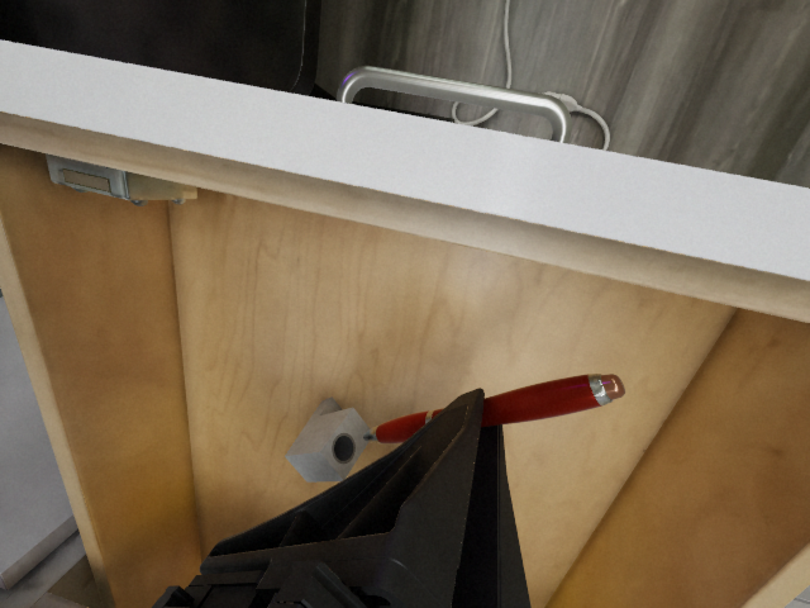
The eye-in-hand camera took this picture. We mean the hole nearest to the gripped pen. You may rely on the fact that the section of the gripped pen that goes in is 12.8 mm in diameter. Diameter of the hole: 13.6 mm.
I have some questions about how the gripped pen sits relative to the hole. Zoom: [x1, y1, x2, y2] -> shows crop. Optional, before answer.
[300, 380, 430, 510]
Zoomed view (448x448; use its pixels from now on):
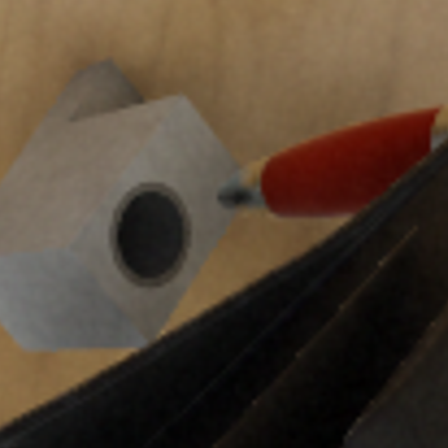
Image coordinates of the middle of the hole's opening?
x=151, y=234
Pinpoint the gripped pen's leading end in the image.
x=225, y=196
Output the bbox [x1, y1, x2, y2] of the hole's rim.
[117, 191, 183, 278]
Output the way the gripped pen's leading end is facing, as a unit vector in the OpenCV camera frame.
[-0.71, 0.38, 0.59]
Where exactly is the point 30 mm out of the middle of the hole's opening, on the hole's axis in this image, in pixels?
x=266, y=219
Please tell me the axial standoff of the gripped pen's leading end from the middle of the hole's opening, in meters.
0.0092 m
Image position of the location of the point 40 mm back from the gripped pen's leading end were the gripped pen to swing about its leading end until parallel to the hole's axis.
x=393, y=170
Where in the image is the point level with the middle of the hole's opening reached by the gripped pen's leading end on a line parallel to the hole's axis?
x=192, y=201
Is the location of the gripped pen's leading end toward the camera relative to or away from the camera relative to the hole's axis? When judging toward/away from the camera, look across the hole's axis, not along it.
away
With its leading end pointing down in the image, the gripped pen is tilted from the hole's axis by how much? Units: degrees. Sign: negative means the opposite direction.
1.6
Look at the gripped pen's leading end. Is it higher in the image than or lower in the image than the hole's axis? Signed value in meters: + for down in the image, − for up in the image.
-0.0042
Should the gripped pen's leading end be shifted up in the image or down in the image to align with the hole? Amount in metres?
down, 0.0042 m
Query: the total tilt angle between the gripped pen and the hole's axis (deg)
1.6°
